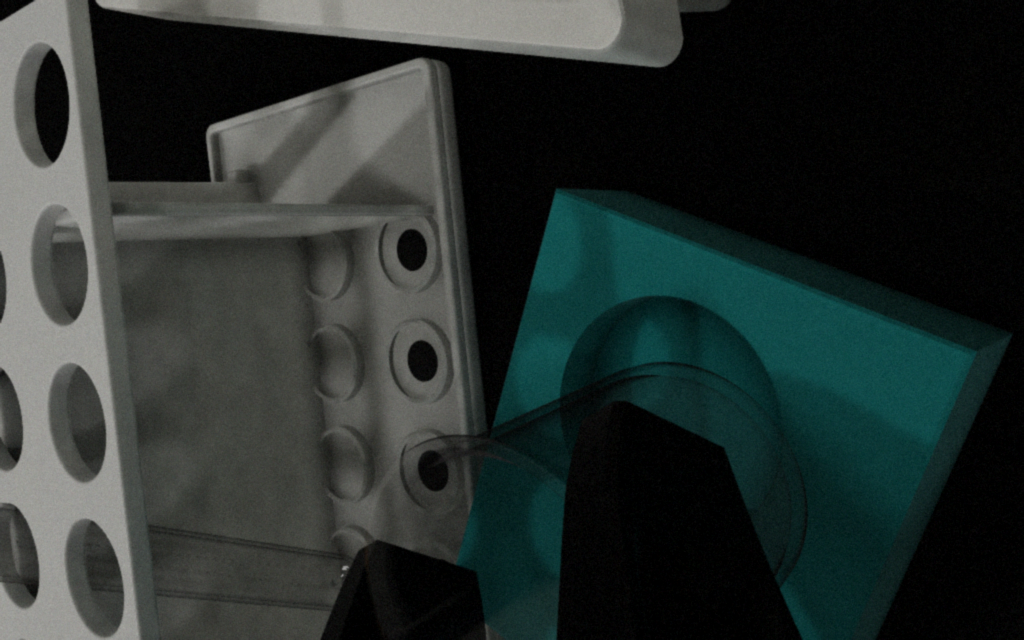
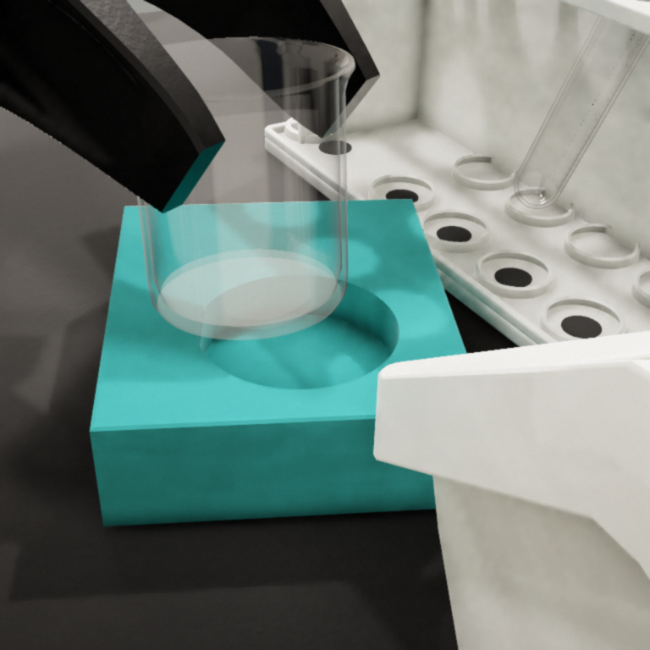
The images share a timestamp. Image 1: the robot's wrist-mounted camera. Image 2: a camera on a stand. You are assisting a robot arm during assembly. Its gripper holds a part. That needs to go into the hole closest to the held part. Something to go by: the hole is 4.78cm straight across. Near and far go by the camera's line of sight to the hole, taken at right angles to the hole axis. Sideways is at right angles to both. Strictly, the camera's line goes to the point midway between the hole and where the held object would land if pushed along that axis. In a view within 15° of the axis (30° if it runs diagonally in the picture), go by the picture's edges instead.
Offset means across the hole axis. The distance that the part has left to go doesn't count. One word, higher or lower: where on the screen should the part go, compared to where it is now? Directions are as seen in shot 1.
higher
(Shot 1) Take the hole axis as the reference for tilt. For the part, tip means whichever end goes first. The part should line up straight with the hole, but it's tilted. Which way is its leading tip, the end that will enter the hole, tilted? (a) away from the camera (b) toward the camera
b
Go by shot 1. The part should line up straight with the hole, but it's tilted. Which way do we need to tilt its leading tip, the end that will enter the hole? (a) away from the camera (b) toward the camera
a
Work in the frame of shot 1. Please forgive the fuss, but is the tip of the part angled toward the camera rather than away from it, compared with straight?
Yes
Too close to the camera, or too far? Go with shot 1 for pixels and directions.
Too close.
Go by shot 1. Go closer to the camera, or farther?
Farther.
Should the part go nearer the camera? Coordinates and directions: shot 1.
No
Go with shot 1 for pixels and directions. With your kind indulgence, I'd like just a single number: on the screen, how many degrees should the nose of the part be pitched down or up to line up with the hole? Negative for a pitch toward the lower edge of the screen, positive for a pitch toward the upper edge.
-5°
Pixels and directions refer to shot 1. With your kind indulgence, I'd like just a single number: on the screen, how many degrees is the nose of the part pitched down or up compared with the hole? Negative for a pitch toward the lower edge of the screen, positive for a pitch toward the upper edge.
+5°
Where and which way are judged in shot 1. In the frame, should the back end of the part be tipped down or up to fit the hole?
up
